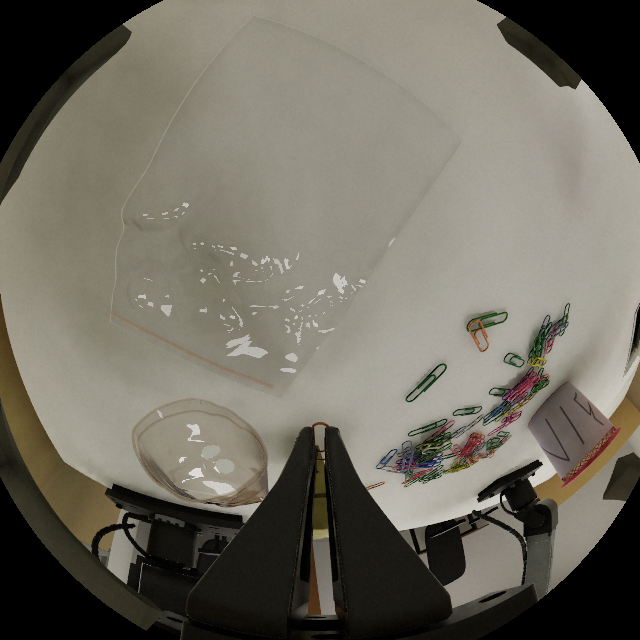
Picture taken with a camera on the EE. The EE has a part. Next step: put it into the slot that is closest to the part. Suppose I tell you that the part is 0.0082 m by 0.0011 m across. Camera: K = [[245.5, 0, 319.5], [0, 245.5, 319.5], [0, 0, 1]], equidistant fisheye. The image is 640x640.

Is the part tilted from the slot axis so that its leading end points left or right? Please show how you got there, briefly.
Leading end at (320, 460)
30 mm back along its center line: (319, 424)
If it were straight, that would be at (328, 423)
The difference has a component of 9.1 px left
At about 2.62 px/mm, that's 9.1 / 2.62 = 3.5 mm
Its rear end leans asin(3.5 / 30) = 7° that way, so its leading end points right
=> Right
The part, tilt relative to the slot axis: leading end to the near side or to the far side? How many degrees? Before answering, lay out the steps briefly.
Leading end at (320, 460)
30 mm back along its center line: (319, 424)
If it were straight, that would be at (328, 423)
The difference has a component of 2.6 px to the near side
At about 2.02 px/mm, that's 2.6 / 2.02 = 1.3 mm
Its rear end leans asin(1.3 / 30) = 2° that way, so its leading end points to the far side
=> Far side, 2°
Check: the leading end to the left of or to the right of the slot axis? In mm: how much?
Left, 3.5 mm
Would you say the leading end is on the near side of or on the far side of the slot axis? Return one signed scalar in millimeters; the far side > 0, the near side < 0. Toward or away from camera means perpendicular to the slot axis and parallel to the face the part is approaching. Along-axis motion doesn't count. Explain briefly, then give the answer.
Leading end at (320, 460), slot at (317, 495)
Gap along the axis ≈ 33.6 mm
Pushed straight in, it lands at (313, 486)
Its miss has a component of 8.1 px to the far side
Scale that way ≈ 1.52 px/mm
Offset = 8.1 / 1.52 = 5.3 mm
=> 5.3
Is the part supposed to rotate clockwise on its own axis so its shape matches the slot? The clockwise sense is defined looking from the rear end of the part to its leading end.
No
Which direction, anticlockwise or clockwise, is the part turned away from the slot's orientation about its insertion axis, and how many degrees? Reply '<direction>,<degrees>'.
clockwise,10
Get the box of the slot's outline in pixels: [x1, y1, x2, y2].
[308, 493, 326, 498]
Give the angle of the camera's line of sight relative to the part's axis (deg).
28°
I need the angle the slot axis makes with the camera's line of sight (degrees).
21°
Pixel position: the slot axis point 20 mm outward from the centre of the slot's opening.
(321, 482)
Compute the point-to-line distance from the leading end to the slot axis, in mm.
6.4 mm
